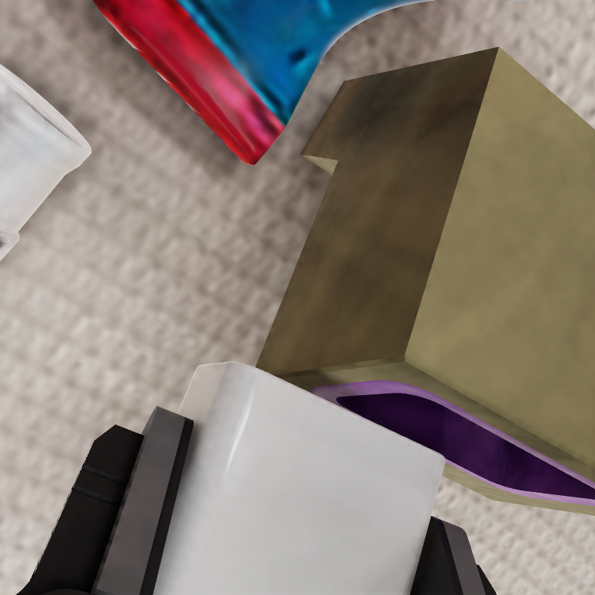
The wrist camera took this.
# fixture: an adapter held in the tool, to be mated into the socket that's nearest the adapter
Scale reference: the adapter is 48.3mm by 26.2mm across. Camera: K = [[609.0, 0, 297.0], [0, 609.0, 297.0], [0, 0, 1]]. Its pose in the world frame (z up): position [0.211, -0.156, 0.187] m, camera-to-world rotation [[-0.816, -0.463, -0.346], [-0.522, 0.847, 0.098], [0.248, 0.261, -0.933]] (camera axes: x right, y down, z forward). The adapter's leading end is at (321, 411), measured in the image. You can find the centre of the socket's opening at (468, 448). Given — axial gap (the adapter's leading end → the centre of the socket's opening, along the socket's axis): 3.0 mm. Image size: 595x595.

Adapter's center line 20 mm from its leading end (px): (286, 514)
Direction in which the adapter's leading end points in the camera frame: [0.34, -0.89, 0.31]
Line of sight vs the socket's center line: 77°
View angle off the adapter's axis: 81°
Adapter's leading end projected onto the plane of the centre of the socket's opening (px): (326, 397)
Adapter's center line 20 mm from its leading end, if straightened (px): (285, 514)
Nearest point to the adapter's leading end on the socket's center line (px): (464, 464)
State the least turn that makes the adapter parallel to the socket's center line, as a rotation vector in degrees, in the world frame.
[3, 1, -1]
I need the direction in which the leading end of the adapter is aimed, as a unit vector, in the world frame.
[0.03, -0.90, -0.44]
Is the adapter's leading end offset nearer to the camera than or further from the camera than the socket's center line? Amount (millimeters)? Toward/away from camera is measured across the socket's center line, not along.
3.5 mm nearer
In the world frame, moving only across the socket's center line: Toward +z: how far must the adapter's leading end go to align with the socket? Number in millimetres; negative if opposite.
11.7
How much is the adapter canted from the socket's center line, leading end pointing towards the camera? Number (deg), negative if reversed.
3
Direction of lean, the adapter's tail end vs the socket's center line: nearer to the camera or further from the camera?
Further
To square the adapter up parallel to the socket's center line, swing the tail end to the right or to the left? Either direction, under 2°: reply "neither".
neither
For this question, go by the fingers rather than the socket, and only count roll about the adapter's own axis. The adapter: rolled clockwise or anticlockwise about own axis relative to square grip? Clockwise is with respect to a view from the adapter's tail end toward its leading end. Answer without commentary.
Clockwise
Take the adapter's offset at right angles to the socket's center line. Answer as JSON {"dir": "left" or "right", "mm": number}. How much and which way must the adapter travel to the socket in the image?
{"dir": "right", "mm": 28.5}
